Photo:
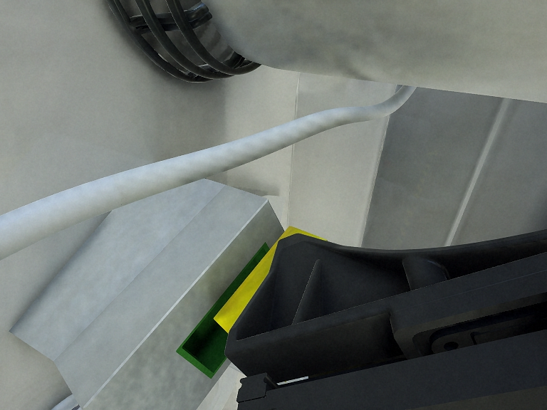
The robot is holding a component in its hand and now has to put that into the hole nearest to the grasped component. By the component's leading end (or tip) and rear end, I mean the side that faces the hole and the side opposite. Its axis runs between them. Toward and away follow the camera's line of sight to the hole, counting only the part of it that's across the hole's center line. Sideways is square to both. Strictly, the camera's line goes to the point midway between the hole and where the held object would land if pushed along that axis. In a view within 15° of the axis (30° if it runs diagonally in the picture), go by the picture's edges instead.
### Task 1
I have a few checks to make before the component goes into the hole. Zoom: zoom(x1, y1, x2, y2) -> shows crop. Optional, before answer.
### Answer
zoom(20, 90, 330, 400)
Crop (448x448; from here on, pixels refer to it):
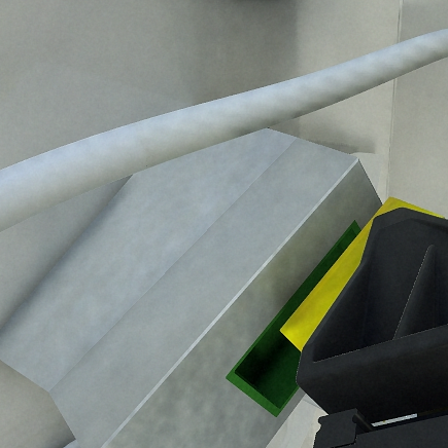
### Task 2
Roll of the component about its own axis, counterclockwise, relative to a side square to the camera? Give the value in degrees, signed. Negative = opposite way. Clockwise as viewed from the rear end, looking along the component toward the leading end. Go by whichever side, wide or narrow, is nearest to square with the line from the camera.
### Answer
-14
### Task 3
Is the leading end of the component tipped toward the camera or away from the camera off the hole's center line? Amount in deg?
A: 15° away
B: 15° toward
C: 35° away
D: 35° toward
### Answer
A
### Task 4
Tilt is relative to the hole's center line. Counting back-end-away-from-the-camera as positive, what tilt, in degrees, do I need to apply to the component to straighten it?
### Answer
15 degrees
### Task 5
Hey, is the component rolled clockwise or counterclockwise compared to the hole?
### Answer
Counterclockwise
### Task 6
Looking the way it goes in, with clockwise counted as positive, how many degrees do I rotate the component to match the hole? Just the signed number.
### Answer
+2
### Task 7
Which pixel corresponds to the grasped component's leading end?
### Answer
(359, 284)
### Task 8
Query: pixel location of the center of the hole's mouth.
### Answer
(316, 317)
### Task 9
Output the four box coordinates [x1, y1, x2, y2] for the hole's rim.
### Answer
[232, 227, 381, 409]
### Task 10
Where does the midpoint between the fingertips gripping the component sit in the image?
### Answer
(410, 241)
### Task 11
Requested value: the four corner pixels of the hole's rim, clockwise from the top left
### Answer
(351, 227), (381, 275), (279, 409), (232, 371)
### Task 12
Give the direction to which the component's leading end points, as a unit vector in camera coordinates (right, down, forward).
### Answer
[-0.56, -0.11, 0.82]
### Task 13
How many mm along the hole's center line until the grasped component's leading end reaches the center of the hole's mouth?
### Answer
12 mm
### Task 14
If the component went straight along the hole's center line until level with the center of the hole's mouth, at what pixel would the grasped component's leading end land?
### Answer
(337, 272)
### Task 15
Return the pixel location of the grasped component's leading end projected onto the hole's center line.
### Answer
(338, 332)
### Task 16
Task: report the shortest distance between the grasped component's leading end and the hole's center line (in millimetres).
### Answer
19 mm
